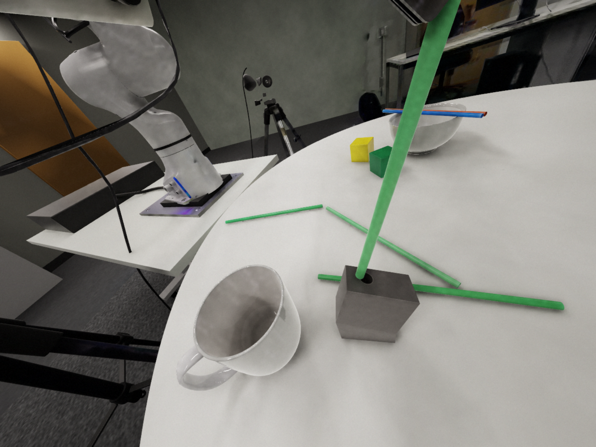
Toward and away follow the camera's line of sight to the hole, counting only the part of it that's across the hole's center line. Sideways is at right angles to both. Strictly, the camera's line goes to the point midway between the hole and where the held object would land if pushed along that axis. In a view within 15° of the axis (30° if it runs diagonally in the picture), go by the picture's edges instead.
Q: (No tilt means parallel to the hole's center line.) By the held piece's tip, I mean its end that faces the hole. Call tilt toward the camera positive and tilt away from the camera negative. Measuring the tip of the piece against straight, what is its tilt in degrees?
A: -8°
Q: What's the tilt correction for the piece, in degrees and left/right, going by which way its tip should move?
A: 2° left
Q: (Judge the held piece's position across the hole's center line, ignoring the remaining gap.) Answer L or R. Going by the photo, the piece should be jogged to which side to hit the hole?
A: R
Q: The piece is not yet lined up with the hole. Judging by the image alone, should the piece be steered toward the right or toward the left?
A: Toward the right
